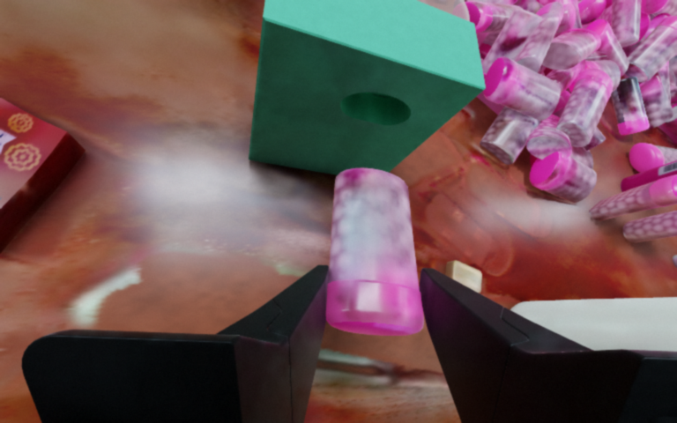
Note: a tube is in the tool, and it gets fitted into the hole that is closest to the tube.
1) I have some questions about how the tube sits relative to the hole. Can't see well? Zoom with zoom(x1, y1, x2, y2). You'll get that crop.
zoom(260, 40, 630, 410)
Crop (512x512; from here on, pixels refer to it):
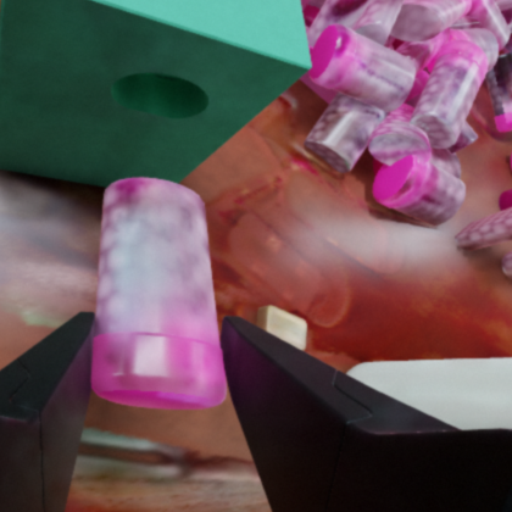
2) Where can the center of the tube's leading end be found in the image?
[156, 197]
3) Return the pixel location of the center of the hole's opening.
[161, 96]
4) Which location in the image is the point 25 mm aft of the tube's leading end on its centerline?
[158, 263]
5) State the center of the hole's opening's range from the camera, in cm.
15.1 cm
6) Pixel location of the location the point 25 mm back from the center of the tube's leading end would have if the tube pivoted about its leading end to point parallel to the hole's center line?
[158, 269]
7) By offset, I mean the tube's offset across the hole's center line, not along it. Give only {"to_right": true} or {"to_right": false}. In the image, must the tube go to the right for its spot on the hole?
{"to_right": true}
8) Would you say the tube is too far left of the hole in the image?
Yes
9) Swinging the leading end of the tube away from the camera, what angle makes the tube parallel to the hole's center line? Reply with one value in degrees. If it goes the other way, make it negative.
-12
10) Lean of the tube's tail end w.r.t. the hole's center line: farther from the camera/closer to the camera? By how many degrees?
12 deg closer
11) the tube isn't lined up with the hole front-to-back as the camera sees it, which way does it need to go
forward, toward the camera
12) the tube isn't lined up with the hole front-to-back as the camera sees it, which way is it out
back, away from the camera
